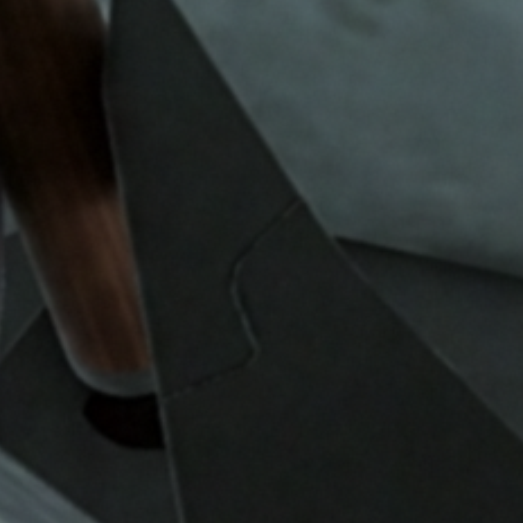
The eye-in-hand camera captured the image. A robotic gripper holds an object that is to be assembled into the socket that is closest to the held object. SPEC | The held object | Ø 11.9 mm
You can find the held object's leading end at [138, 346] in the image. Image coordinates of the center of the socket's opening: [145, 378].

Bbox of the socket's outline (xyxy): [72, 308, 219, 449]
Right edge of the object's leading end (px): [204, 338]
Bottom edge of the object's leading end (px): [137, 404]
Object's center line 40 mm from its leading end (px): [40, 69]
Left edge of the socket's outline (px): [72, 380]
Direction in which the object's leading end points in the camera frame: [0.28, 0.56, 0.78]
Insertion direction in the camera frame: [0.12, 0.31, 0.94]
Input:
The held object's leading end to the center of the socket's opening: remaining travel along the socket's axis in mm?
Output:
Unclear from nearly end-on: roughly 0 to 18 mm. A look from the side would settle it.
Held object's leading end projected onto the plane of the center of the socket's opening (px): [138, 362]
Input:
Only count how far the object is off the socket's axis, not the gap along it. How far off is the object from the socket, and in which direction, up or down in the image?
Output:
1.5 mm up
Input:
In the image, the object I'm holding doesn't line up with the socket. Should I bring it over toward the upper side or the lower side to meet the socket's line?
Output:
lower
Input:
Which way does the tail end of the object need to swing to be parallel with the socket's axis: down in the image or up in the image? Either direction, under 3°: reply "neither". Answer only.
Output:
Down
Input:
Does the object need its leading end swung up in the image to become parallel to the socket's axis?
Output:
Yes
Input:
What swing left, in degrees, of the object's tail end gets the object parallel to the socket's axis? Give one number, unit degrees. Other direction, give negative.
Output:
-9.3
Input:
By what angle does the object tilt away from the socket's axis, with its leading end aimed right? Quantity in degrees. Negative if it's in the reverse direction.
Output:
9.3
